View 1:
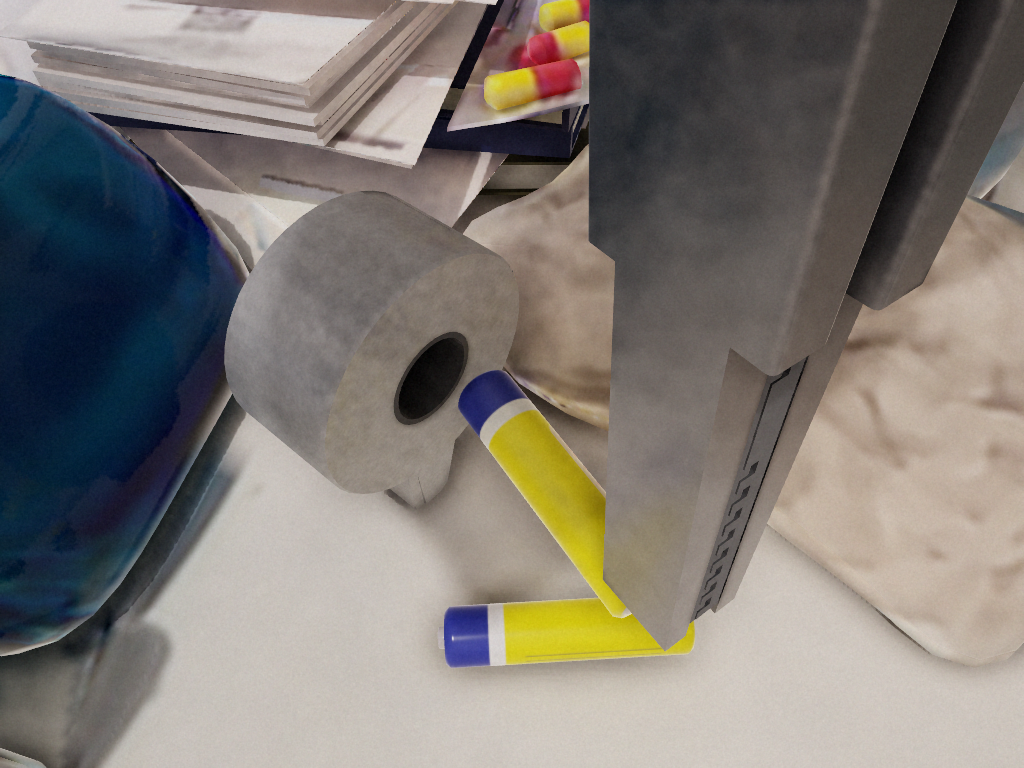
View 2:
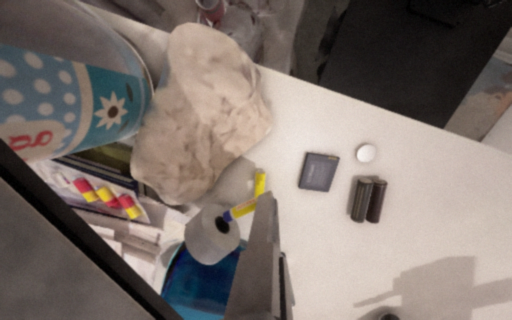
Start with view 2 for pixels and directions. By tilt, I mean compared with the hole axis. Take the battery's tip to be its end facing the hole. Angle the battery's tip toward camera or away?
away
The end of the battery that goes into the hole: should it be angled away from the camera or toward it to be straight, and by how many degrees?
Away from the camera, 8.3°
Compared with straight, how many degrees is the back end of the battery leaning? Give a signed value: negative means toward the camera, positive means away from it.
+8.3°
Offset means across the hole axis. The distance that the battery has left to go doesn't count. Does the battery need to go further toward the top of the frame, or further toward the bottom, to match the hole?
Further toward the bottom
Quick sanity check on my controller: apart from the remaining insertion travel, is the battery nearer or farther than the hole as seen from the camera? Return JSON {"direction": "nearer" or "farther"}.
{"direction": "nearer"}
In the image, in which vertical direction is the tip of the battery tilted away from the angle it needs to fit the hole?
Up
